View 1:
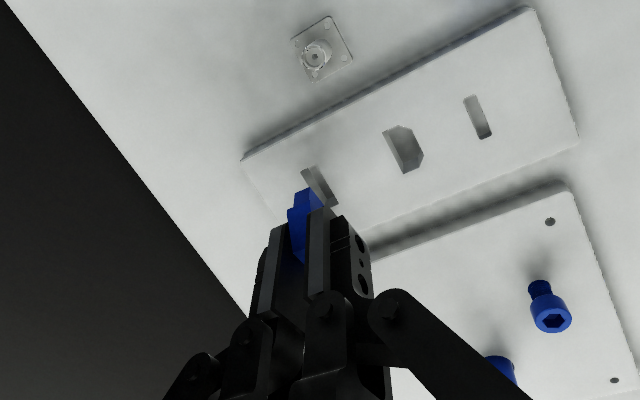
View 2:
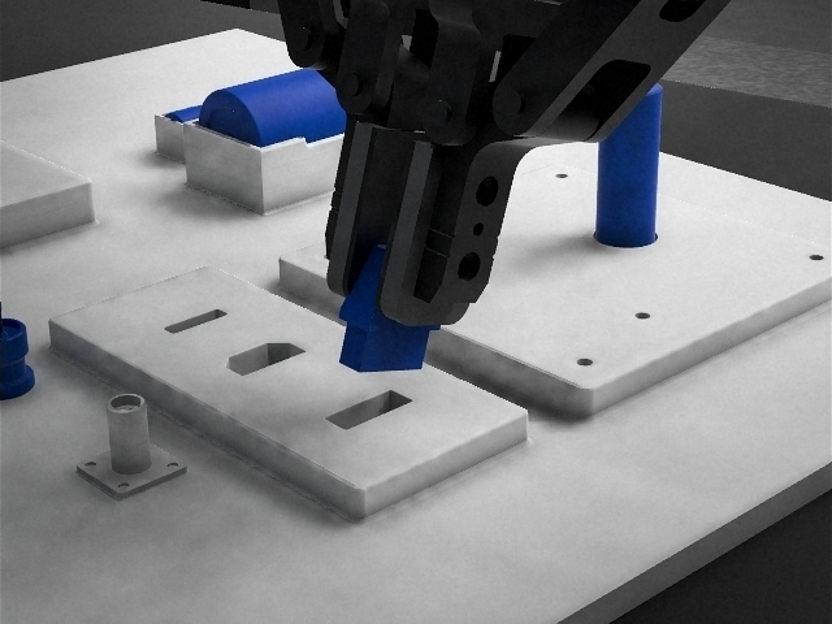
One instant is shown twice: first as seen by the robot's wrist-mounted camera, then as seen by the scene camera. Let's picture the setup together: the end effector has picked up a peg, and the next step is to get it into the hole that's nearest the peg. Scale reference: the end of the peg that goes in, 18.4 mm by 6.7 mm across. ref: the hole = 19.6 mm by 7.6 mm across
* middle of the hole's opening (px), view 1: (319, 187)
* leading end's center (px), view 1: (314, 205)
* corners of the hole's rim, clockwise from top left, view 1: (299, 171), (315, 163), (339, 203), (323, 210)
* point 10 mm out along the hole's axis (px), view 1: (315, 199)
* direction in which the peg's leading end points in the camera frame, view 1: [0.03, -0.67, 0.74]
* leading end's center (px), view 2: (380, 365)
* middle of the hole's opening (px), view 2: (368, 409)
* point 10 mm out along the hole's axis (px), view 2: (367, 367)
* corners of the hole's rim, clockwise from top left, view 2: (322, 417), (390, 389), (413, 400), (345, 429)
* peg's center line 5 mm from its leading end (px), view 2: (385, 343)
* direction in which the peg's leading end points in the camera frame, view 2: [-0.21, 0.95, 0.23]
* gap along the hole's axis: 10.2 mm
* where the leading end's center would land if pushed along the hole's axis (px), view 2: (381, 408)
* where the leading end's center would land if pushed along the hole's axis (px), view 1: (319, 194)
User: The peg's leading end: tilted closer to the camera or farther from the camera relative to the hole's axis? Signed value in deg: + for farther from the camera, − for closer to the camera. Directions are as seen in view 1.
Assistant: -11.7
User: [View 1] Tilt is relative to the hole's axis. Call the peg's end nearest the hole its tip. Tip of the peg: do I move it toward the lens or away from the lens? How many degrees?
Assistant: Away from the lens, 11.7°
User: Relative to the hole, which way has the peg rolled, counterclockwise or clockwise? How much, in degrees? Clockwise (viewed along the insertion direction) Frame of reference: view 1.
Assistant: 0.9° clockwise
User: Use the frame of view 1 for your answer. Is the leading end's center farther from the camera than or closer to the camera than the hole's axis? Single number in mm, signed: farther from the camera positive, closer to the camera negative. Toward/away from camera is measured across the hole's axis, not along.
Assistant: 2.8
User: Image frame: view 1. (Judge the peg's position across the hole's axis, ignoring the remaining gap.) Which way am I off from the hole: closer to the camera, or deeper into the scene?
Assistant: Deeper into the scene.
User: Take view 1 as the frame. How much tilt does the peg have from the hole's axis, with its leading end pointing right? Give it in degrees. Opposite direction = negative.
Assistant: -11.5
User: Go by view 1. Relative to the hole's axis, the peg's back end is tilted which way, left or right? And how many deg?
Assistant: 11.5° right
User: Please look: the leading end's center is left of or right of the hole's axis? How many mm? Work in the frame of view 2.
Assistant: 2.8 mm right
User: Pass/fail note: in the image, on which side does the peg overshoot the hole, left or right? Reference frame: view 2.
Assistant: Right
